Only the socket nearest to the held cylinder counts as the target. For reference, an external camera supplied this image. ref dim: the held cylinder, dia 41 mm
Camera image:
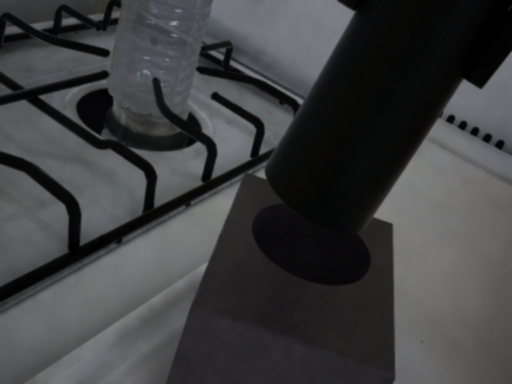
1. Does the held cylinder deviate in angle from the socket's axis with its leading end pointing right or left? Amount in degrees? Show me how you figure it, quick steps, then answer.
Leading end at [315, 195]
50 mm back along its center line: [393, 72]
If it were straight, that would be at [369, 65]
The difference has a component of 24.9 px right
At about 3.25 px/mm, that's 24.9 / 3.25 = 7.7 mm
Its tail end leans asin(7.7 / 50) = 9° that way, so its leading end points left
So: left, 9 degrees
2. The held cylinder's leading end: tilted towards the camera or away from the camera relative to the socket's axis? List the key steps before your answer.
If it were straight, the held cylinder would be seen about 60° from end-on
It's seen about 65° from end-on
Its tail end leans 65 - 60 = 5° away from the camera, so its leading end points towards the camera
So: towards
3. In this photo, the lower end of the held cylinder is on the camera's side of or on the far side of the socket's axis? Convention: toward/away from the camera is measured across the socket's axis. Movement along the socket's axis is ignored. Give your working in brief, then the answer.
Leading end at [315, 195], socket at [311, 241]
Gap along the axis ≈ 15.0 mm
Pushed straight in, it lands at [302, 228]
Its miss has a component of 8.2 px away from the camera
Scale that way ≈ 1.55 px/mm
Offset = 8.2 / 1.55 = 5.3 mm
So: far side
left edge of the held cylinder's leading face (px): [265, 165]
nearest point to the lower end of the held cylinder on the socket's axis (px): [326, 207]
